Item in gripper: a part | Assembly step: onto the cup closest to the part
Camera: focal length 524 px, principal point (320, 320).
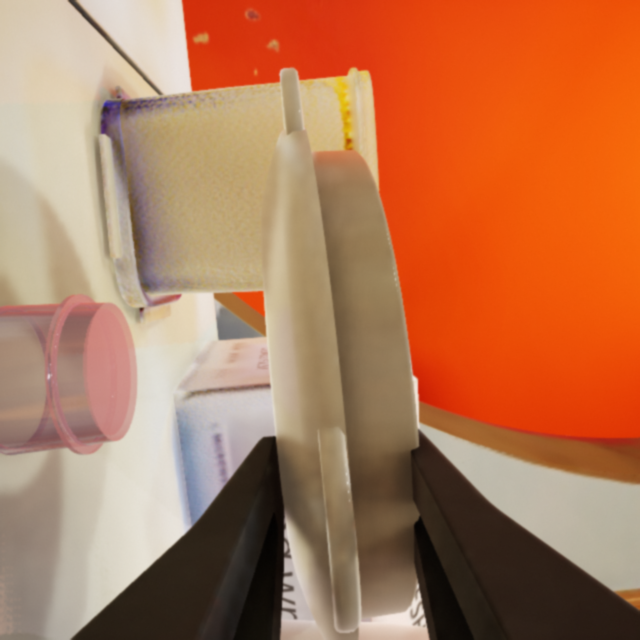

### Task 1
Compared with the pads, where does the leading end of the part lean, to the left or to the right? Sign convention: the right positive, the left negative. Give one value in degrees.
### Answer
-85
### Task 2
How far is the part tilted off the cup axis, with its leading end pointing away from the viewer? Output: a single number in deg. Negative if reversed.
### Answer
-1
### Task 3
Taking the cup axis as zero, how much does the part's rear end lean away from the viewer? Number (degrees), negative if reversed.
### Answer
1
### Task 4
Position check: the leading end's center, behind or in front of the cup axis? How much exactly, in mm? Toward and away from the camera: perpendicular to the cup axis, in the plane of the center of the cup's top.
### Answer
1 mm in front
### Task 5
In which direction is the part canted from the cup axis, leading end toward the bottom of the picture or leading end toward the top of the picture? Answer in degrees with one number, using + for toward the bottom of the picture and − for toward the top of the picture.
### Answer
1
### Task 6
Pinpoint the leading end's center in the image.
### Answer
(279, 380)
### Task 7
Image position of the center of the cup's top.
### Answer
(115, 370)
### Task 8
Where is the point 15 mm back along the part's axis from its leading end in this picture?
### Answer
(330, 374)
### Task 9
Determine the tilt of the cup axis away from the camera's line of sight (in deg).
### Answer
70
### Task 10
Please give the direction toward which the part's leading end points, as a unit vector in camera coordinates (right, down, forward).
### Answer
[-0.99, 0.09, -0.05]
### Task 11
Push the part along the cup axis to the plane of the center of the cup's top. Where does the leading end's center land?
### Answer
(115, 393)
